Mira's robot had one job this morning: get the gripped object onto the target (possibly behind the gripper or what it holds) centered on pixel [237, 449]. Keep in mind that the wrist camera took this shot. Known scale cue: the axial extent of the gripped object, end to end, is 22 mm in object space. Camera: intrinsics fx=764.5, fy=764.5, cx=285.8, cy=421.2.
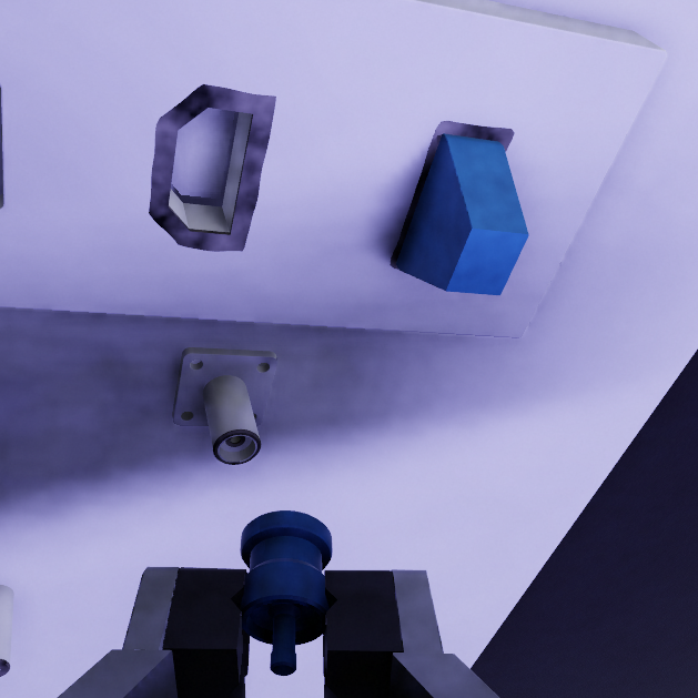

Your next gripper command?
Tilt the gripped object's rear end 13° to the right and 2° further from the camera, pivoting on its leading end. Shift the gripped object 4.3 mm to the left and 1.1 mm further from the camera. Then slide it straight on.
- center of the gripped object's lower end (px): (286, 537)
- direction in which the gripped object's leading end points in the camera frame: [0.02, -0.69, 0.72]
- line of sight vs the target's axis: 46°
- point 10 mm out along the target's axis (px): (247, 492)
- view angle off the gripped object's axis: 52°
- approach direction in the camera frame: [-0.20, -0.68, 0.70]
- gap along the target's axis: 21.5 mm
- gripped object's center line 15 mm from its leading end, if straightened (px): (308, 623)
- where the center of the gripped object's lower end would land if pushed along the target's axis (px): (260, 438)
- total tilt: 13°
